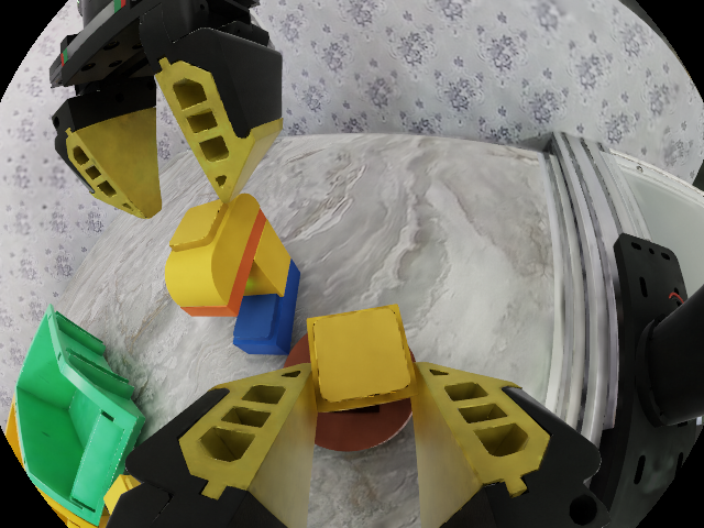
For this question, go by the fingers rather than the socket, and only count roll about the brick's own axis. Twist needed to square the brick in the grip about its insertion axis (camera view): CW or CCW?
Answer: CW
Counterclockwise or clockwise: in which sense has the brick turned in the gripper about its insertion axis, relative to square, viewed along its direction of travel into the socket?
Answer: Counterclockwise
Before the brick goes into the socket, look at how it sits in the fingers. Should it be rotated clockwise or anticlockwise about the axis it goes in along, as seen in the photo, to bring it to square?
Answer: It should be rotated clockwise.
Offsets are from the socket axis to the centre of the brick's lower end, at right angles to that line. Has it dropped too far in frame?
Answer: No
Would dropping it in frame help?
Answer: Yes
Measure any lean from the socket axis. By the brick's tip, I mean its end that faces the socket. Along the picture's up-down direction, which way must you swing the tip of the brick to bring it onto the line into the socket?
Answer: Downward
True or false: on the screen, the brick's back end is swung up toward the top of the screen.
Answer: False
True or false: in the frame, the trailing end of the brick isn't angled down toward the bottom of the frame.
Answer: False
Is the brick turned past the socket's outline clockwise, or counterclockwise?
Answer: counterclockwise
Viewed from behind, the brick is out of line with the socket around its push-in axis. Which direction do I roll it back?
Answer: Clockwise
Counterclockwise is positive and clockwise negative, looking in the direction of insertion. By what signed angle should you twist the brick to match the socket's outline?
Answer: -10°
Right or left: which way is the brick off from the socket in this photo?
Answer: It's off to the right.
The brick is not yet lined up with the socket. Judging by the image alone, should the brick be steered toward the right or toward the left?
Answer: Toward the left
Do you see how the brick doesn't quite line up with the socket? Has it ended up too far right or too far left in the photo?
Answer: It's ended up too far right.
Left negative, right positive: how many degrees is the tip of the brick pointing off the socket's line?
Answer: -10°
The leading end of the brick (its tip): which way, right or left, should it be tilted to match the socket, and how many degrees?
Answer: Right, 10°
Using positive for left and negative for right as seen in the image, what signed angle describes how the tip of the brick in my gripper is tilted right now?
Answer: 10°
